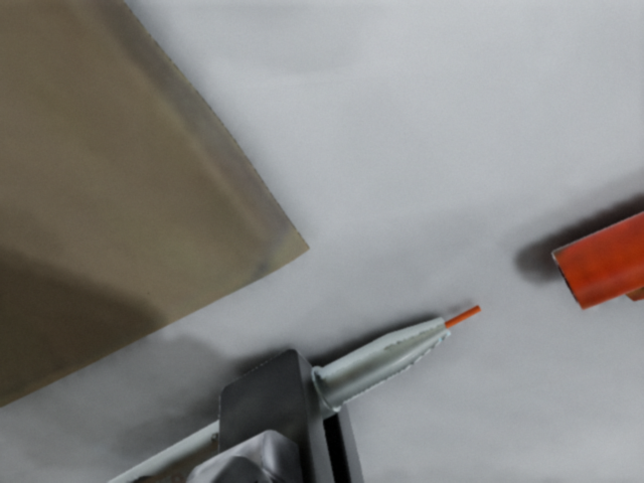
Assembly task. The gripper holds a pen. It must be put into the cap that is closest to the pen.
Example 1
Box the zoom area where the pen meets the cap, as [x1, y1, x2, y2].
[344, 100, 644, 400]
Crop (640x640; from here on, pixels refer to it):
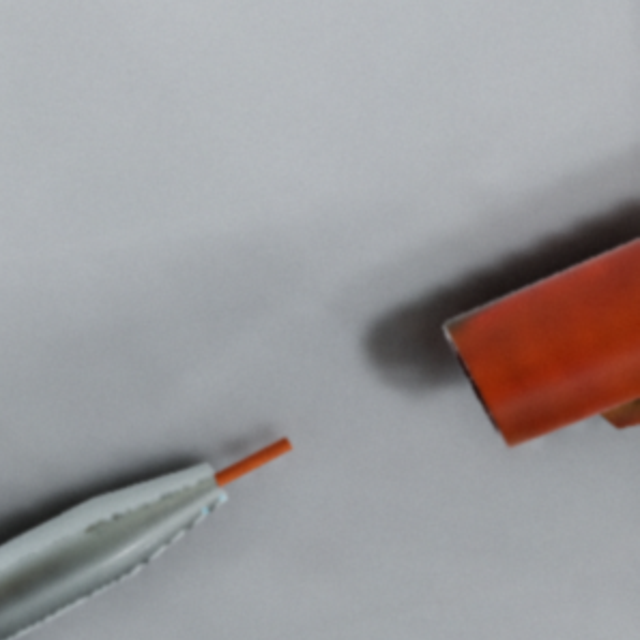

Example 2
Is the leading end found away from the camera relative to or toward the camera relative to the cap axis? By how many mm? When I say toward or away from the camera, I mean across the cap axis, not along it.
Hard to tell from this view: somewhere between 12.0 mm toward and 8.0 mm away. I'd look again from closer, or from another side.

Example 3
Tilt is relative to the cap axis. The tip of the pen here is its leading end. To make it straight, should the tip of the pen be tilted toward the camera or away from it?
The tip should be tilted 4° toward the camera.

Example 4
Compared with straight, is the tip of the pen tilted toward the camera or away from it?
The tip is tilted 4° away from the camera.

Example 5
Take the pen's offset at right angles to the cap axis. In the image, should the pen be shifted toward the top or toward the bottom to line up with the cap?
Toward the bottom

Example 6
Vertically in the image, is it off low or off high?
High

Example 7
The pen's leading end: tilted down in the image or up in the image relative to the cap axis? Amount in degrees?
up, 5°

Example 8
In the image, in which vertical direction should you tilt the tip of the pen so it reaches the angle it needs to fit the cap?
Down

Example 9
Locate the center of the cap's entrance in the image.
[474, 385]

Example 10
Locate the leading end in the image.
[289, 442]

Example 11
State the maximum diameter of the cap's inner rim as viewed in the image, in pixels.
110 px

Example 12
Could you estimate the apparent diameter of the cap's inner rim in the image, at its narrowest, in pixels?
4 px

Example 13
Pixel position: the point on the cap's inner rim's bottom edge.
[499, 435]

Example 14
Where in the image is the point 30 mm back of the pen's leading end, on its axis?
[29, 580]

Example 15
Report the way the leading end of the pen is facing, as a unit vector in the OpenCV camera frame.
[0.83, -0.51, -0.22]

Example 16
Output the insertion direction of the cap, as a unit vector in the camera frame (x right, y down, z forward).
[0.85, -0.43, -0.31]

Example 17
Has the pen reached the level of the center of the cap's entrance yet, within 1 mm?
no

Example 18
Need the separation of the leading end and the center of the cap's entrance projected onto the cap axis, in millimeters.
17.3 mm

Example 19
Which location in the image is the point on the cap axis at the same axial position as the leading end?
[292, 460]

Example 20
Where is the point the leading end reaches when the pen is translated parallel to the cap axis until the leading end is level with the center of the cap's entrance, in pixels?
[463, 369]

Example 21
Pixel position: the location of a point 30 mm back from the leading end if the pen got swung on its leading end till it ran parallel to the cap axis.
[24, 553]
